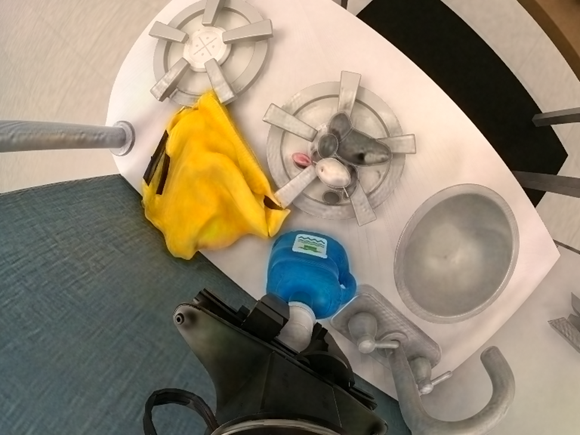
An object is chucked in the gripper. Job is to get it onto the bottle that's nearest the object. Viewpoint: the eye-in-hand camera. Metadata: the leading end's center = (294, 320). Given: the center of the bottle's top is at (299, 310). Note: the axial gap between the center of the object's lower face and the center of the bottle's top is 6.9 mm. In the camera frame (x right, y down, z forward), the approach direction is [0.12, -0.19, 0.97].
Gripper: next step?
Tilt the object's back end 2° left and 9° farther from the camera, pivoting on its leading end. Shift the object 1.6 mm right and 3.0 mm closer to the camera. Then push it straight on.
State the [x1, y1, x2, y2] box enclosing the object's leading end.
[274, 301, 315, 338]
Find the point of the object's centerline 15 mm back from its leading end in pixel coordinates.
(293, 331)
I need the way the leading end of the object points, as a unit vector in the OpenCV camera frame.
[0.06, -0.05, 1.00]
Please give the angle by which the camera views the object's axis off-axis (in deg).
24
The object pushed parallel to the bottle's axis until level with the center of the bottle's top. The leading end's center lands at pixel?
(295, 314)
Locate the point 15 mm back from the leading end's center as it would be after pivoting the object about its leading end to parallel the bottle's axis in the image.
(291, 334)
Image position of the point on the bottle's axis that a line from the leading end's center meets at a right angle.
(298, 316)
